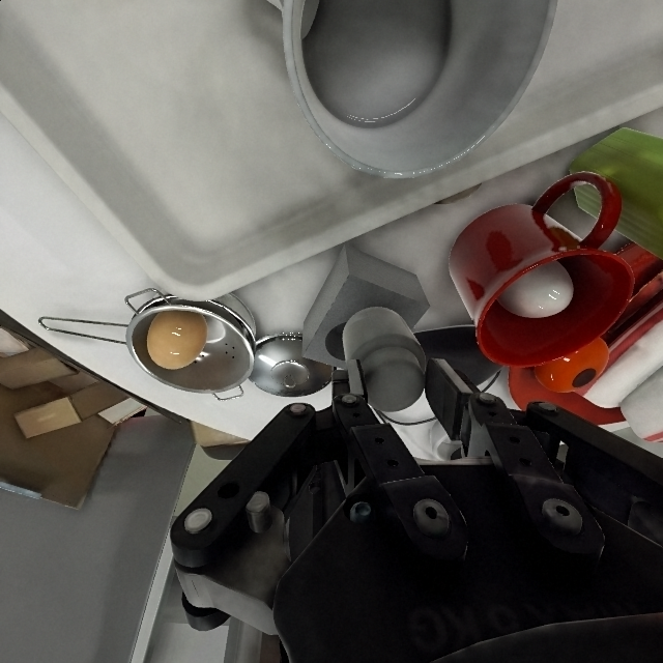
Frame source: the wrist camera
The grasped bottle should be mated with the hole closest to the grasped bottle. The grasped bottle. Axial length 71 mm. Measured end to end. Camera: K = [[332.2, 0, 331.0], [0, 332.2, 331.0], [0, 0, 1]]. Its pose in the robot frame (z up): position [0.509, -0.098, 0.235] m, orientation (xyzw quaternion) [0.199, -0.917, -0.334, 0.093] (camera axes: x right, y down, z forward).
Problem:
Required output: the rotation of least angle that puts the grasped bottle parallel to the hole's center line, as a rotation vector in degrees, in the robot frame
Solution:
[-19, -10, 0]
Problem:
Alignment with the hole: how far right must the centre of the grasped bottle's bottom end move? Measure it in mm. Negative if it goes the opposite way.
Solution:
-15.4
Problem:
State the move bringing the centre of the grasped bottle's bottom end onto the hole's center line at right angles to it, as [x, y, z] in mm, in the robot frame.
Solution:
[-0.7, 27.3, 0.0]
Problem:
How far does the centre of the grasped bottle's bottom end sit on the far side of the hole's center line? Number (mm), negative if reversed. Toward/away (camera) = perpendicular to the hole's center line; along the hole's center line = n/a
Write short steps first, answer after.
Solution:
Leading end at (374, 335), hole at (354, 342)
Gap along the axis ≈ 20.8 mm
Pushed straight in, it lands at (370, 316)
Its miss has a component of 22.5 px to the near side
Scale that way ≈ 1.0 px/mm
Offset = 22.5 / 1.0 = 22.5 mm
Answer: -22.5
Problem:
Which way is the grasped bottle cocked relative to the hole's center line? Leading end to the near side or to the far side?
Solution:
far side
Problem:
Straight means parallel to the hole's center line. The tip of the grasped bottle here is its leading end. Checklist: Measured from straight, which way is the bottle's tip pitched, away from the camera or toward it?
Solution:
The tip is pitched 21° away from the camera.
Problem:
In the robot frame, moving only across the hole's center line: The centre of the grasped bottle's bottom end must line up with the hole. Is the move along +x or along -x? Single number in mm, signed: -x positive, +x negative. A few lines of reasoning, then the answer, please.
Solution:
Move right ≈ -15.4 mm, along [-0.81, -0.59, 0.00]
Move to the far side ≈ 22.5 mm, along [-0.59, 0.81, 0.00]
x: -15.4 × -0.81 + 22.5 × -0.59 = -0.8 mm
Answer: 0.8
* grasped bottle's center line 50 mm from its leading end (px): (387, 366)
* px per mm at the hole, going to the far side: 0.9
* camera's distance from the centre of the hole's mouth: 26.0 cm
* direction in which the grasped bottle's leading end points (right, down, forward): [-0.01, -0.33, 0.94]
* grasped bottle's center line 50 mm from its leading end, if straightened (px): (386, 393)
